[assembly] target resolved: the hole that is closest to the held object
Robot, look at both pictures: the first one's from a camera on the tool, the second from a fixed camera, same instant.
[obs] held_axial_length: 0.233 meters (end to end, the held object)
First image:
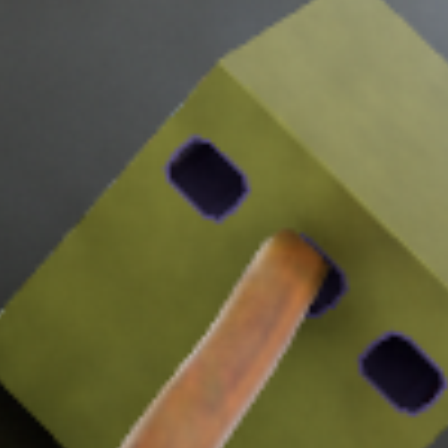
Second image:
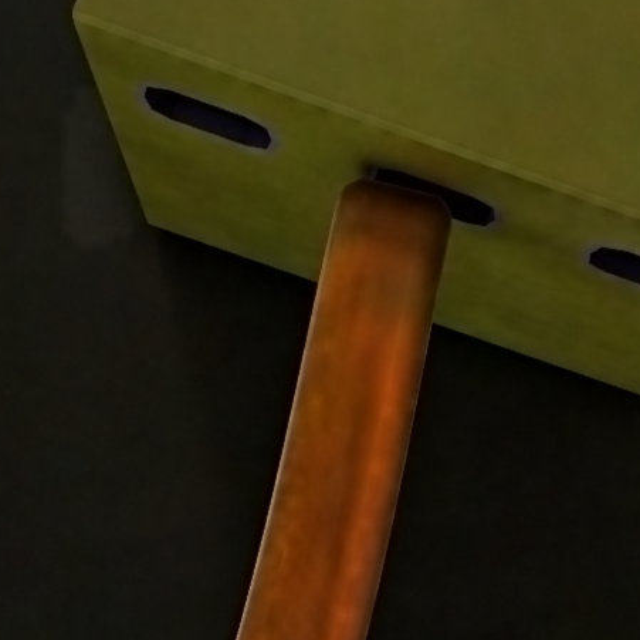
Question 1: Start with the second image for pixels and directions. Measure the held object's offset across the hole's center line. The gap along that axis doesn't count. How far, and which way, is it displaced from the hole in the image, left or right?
2.7 mm left
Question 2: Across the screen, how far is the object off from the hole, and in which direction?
2.7 mm to the left
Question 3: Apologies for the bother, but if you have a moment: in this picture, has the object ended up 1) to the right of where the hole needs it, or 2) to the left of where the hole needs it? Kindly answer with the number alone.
2
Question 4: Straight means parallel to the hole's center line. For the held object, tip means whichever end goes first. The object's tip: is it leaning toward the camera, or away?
away
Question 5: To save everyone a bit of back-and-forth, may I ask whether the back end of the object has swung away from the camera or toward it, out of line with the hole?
Toward
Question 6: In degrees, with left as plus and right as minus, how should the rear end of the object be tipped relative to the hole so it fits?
+6°
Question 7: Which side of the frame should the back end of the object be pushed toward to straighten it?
Left
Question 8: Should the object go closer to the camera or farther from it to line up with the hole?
Farther
